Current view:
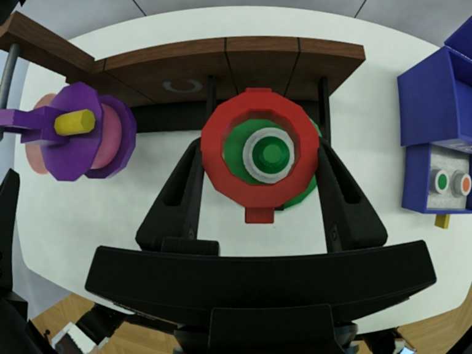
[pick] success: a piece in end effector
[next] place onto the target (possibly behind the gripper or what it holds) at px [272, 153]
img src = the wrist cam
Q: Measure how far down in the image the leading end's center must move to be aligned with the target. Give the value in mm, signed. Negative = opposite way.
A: -1.9

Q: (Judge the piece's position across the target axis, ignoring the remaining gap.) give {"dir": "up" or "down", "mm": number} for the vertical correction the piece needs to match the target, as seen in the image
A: {"dir": "up", "mm": 1.9}

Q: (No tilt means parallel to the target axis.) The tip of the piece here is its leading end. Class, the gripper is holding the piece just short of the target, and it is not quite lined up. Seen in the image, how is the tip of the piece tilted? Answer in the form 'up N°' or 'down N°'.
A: down 10°
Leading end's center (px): (259, 152)
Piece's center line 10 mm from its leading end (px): (260, 147)
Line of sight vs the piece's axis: 15°
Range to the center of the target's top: 16.9 cm
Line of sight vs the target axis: 5°

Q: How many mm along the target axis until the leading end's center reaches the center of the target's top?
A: Can't tell exactly when looking along the axis: probably 38 to 56 mm. A look from the side would help.
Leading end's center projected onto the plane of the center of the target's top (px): (258, 156)
